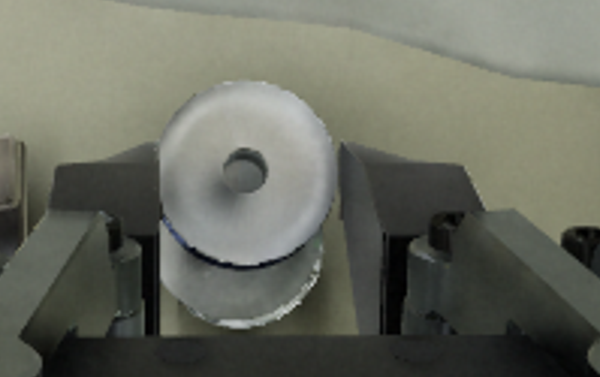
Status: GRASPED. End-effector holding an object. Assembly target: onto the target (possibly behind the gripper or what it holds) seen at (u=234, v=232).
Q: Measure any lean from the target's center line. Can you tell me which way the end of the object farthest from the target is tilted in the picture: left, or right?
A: Right
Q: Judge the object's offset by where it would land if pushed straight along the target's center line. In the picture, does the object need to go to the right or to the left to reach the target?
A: It needs to go to the left.
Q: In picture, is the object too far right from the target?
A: Yes
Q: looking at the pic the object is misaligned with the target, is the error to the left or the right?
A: to the right
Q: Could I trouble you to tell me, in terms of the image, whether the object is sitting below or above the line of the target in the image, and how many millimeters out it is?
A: Above, 7 mm
